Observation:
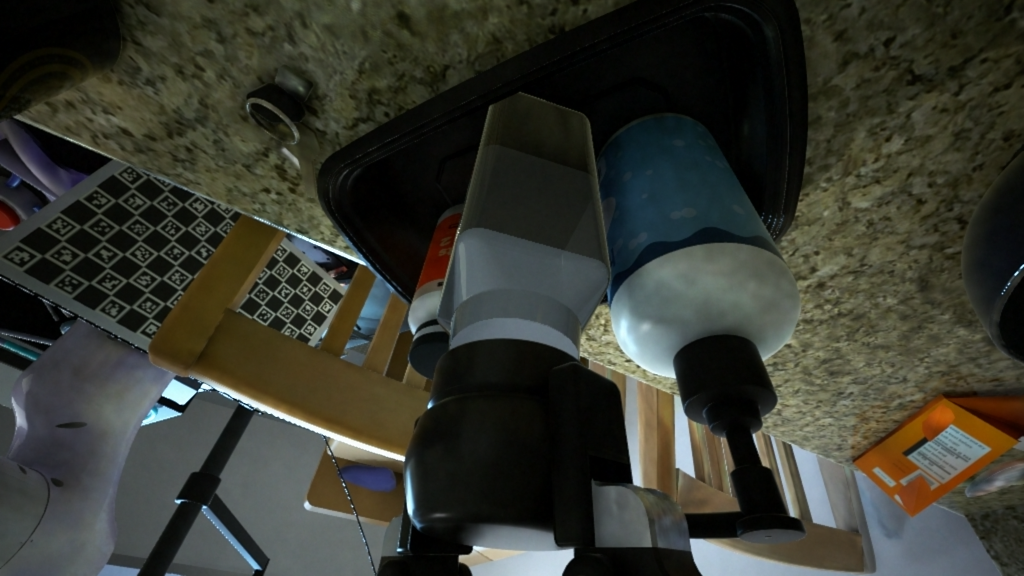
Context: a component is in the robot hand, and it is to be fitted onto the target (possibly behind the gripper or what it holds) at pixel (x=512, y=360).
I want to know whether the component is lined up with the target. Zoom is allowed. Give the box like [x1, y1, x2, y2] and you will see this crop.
[390, 260, 690, 560]
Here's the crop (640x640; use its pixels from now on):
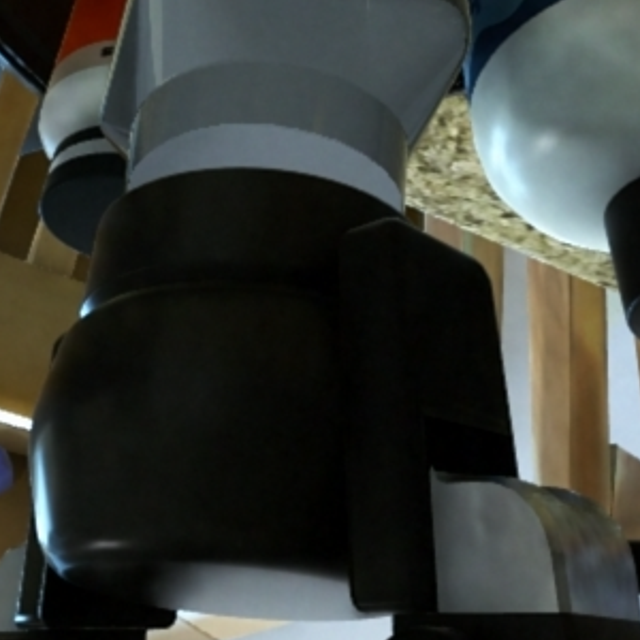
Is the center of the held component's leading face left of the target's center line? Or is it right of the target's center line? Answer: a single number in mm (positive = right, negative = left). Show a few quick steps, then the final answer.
Leading end at (261, 252), target at (262, 215)
Gap along the axis ≈ 6.4 mm
Pushed straight on, it lands at (265, 214)
Its miss has a component of 2.9 px right
Scale that way ≈ 6.7 px/mm
Offset = 2.9 / 6.7 = 0.4 mm
So: 0.4
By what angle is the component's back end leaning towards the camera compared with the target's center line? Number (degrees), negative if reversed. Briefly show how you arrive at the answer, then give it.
If it were straight, the component would be seen about 59° from end-on
It's seen about 63° from end-on
Its back end leans 63 - 59 = 4° farther from the camera, so its leading end points closer to the camera
So: -4
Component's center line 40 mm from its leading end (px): (234, 570)
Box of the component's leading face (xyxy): [98, 162, 428, 319]
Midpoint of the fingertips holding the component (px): (254, 280)
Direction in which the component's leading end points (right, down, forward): [0.08, -0.77, 0.63]
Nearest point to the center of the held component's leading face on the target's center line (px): (258, 252)
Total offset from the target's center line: 0.5 mm
